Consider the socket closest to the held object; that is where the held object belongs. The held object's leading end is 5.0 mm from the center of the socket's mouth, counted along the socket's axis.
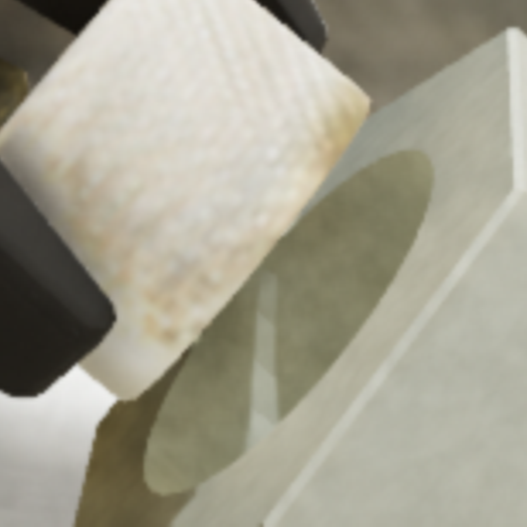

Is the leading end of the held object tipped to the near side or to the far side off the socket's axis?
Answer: Near side

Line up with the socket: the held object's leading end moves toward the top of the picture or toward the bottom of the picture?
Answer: Down

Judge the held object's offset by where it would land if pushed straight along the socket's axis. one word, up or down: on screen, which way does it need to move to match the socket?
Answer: down

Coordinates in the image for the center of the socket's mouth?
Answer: (287, 316)

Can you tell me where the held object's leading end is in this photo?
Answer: (250, 250)

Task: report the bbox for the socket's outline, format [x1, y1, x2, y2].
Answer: [143, 149, 433, 495]

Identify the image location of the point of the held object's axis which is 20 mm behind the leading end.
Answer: (47, 83)

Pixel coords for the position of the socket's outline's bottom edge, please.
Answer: (147, 487)

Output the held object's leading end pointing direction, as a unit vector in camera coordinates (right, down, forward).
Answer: [0.77, 0.64, 0.03]

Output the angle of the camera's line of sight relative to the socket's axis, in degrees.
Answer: 73°

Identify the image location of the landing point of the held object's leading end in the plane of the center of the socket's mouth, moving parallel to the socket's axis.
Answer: (299, 291)
